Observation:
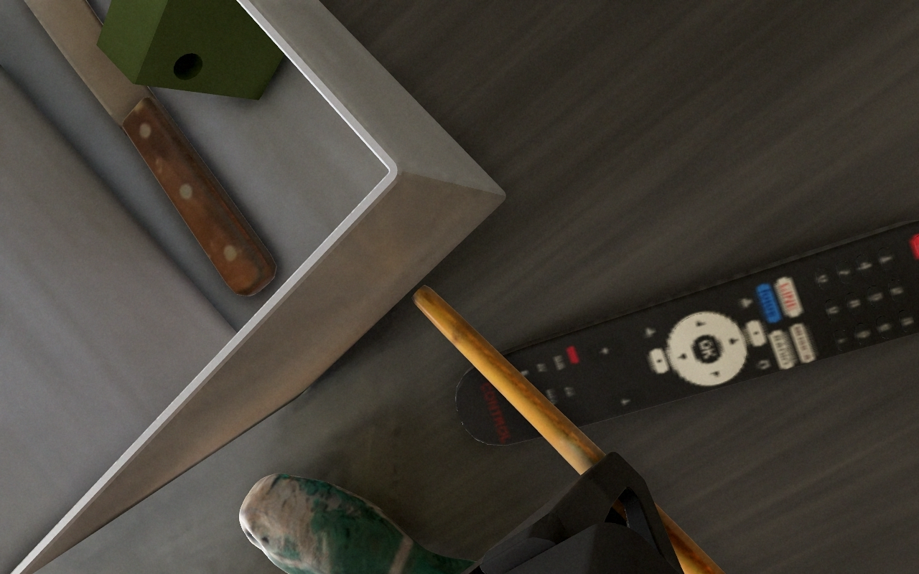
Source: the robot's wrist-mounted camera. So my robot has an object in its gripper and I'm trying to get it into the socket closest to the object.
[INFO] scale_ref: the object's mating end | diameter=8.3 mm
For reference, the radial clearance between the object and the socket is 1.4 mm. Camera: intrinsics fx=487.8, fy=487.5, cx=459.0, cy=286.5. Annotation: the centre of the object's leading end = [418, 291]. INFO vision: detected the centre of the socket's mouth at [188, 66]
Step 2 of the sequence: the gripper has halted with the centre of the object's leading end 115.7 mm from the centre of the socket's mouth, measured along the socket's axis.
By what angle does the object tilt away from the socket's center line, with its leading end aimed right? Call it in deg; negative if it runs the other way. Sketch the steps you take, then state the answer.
Leading end at [418, 291]
50 mm back along its center line: [523, 395]
If it were straight, that would be at [520, 398]
The difference has a component of 3.9 px right
At about 2.99 px/mm, that's 3.9 / 2.99 = 1.3 mm
Its back end leans asin(1.3 / 50) = 1° that way, so its leading end points left
Answer: -1
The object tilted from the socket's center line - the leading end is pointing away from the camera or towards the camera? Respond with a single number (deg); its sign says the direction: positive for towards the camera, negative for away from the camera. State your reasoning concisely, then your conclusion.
If it were straight, the object would be seen about 82° from end-on
It's seen about 83° from end-on
Its back end leans 83 - 82 = 1° away from the camera, so its leading end points towards the camera
Answer: 1
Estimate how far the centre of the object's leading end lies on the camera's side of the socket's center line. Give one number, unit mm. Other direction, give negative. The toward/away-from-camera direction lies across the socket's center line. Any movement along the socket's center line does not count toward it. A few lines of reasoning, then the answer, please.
Leading end at [418, 291], socket at [188, 66]
Gap along the axis ≈ 115.7 mm
Pushed straight in, it lands at [199, 62]
Its miss has a component of 4.1 px away from the camera
Scale that way ≈ 2.18 px/mm
Offset = 4.1 / 2.18 = 1.9 mm
Answer: -1.9
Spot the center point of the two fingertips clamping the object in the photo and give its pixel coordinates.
[615, 478]
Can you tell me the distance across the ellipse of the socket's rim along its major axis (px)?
31 px
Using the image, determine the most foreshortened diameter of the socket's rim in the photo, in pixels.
24 px
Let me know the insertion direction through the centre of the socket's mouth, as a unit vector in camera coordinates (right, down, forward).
[-0.69, -0.72, 0.08]
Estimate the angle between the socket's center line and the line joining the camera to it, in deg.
50°
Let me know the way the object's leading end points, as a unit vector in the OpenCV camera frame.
[-0.71, -0.70, 0.07]
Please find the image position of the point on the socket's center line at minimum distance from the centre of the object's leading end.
[409, 298]
